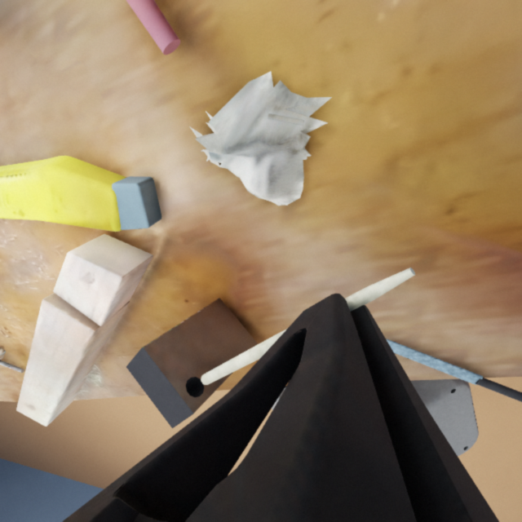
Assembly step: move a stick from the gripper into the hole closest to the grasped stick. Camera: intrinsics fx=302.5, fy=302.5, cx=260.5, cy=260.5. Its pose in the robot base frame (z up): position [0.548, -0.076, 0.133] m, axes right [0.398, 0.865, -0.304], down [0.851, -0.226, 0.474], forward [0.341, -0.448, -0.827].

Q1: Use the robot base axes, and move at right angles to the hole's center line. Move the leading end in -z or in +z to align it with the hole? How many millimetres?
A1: 0 mm
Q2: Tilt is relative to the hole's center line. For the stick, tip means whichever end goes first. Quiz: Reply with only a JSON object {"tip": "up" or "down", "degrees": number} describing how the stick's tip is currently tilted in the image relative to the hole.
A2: {"tip": "up", "degrees": 6}
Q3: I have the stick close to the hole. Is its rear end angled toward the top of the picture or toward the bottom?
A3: Bottom
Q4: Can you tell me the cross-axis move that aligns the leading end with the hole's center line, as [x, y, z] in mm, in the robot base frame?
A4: [-0.3, -0.2, 0.1]
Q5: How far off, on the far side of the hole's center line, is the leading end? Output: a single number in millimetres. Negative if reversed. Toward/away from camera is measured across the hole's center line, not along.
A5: 0
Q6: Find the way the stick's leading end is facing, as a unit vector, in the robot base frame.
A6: [0.40, -0.91, -0.09]
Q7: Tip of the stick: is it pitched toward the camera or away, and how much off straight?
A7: Away, 3°
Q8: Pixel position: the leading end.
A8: x=205, y=379
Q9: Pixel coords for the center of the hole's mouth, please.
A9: x=195, y=386
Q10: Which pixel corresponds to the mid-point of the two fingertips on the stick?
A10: x=334, y=308
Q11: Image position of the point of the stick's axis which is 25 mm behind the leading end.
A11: x=237, y=362
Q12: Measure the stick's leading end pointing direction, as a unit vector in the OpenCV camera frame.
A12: [-0.61, 0.50, 0.62]
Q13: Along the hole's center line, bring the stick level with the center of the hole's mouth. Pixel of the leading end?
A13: x=195, y=387
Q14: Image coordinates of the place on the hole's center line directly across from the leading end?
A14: x=205, y=379
